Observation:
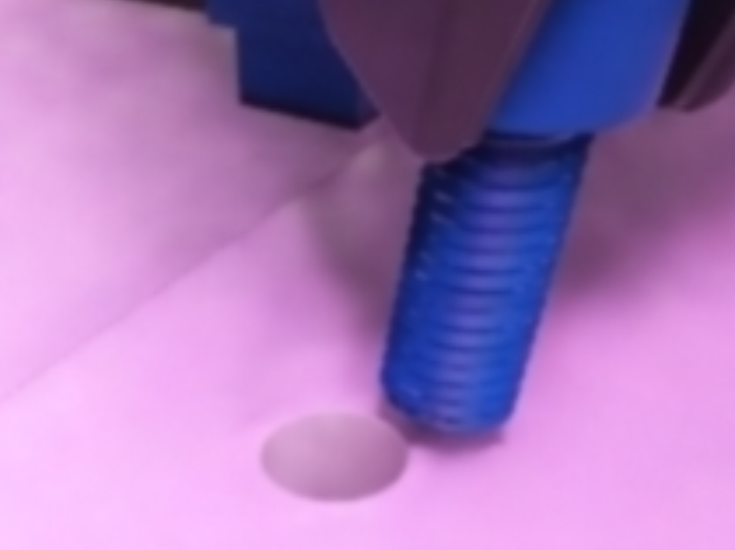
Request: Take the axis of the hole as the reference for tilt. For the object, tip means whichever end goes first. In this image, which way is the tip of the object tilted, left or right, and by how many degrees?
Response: Left, 8.2 degrees
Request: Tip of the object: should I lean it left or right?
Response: Right.
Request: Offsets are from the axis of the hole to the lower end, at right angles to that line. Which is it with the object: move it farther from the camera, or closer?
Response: Move it closer to the camera, 2 mm.
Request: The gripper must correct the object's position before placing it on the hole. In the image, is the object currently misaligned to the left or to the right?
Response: To the right
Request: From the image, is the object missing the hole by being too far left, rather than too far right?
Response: No
